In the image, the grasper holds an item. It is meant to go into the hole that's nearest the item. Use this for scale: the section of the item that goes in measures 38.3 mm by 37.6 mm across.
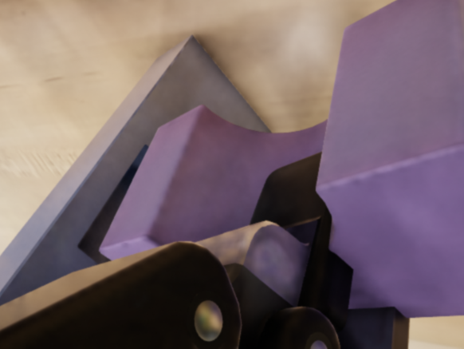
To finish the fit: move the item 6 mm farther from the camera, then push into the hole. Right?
No. Roll the item 5.7° clockwise, as seen from its rear end. Then make that move, and push it straight in.
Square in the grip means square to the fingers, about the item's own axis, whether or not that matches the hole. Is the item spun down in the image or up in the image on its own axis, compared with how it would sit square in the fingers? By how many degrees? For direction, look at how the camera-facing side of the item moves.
Down, 5.6°
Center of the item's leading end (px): [182, 224]
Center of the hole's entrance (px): [160, 232]
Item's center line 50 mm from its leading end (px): [355, 175]
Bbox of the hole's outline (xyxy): [76, 143, 222, 328]
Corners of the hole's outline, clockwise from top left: [145, 143], [222, 222], [176, 328], [76, 246]
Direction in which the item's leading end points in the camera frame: [-0.69, 0.28, 0.67]
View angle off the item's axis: 42.0°
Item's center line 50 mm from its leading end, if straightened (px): [357, 179]
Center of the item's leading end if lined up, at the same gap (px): [198, 222]
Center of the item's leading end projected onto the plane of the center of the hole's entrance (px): [144, 234]
